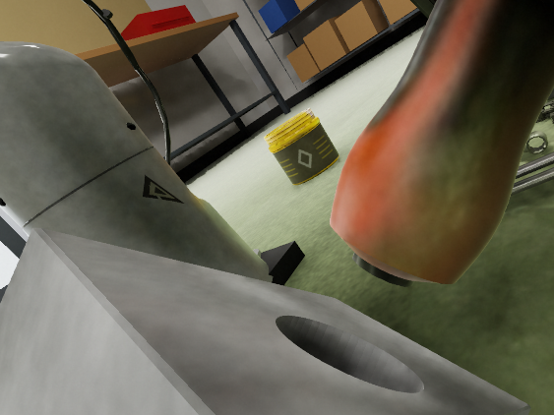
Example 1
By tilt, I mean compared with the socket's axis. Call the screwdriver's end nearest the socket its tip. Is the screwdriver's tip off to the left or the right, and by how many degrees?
The left, 3°
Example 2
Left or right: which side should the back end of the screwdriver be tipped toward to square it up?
Left
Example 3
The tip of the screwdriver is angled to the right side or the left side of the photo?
It is angled to the left side.
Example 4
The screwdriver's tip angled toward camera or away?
away
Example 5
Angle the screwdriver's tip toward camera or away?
toward
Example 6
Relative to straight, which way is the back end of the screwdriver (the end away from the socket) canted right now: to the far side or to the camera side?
Camera side
